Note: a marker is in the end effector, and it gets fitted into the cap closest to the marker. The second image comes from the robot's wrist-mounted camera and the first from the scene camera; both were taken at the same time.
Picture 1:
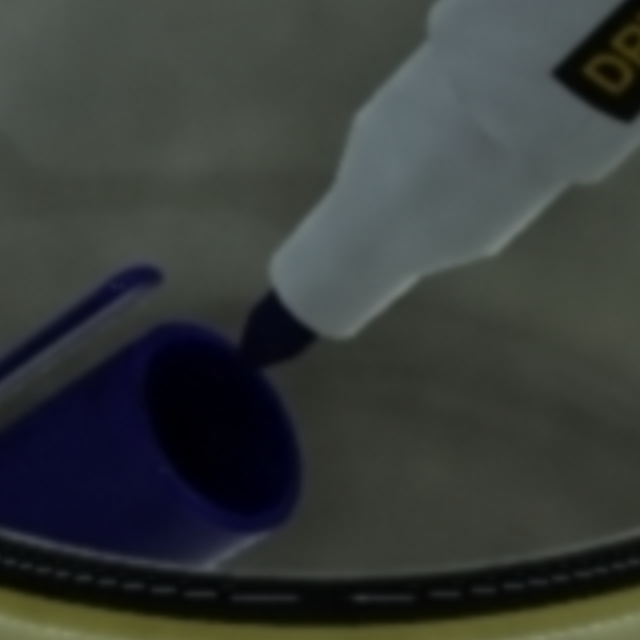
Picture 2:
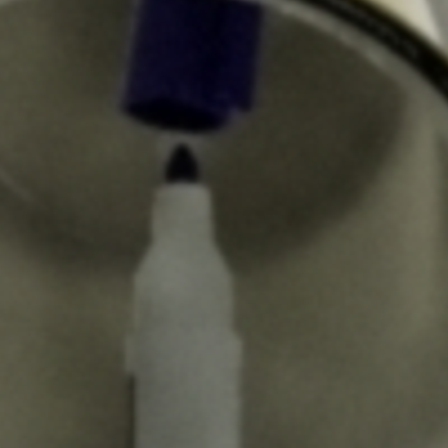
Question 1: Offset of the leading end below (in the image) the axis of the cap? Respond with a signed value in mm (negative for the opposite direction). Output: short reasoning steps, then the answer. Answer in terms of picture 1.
Leading end at [244, 362], cap at [219, 425]
Gap along the axis ≈ 4.6 mm
Pushed straight in, it lands at [196, 393]
Its miss has a component of 39.4 px up in the image
Scale that way ≈ 15.04 px/mm
Offset = 39.4 / 15.04 = 2.6 mm
So: -2.6
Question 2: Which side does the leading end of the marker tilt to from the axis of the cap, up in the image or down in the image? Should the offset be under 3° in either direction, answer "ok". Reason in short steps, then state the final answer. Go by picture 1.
Leading end at [244, 362]
30 mm back along its center line: [537, 74]
If it were straight, that would be at [583, 148]
The difference has a component of 87.9 px up in the image
At about 16.23 px/mm, that's 87.9 / 16.23 = 5.4 mm
Its rear end leans asin(5.4 / 30) = 10° that way, so its leading end points down in the image
So: down
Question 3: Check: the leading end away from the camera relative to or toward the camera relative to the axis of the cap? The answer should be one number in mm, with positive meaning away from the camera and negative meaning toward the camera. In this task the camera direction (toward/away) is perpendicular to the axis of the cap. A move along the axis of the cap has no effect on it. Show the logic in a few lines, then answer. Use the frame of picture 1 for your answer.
Picture 1: leading end at [244, 362], cap at [219, 425]
Picture 2: leading end at [181, 143], cap at [174, 115]
Let g be the gap along the axis, d the offset away from picture 1's camera, and s the offset downward in picture 1
s ≈ -2.6 mm
In picture 1 it looks 3.5 mm out along the axis: 0.8 g + 0.6 d = 3.5
In picture 2 it looks 1.4 mm across the axis (right is positive): 0.77 d - 0.63 s = 1.4
Solving: g = 4.6 mm, d = -0.3 mm
So: -0.3
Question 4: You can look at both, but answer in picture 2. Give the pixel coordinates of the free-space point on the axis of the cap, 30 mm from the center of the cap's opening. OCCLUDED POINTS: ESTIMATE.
[144, 321]
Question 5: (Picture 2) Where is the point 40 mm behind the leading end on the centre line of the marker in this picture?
[184, 424]
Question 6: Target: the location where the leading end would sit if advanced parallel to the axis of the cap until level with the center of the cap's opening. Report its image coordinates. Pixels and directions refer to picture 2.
[186, 112]
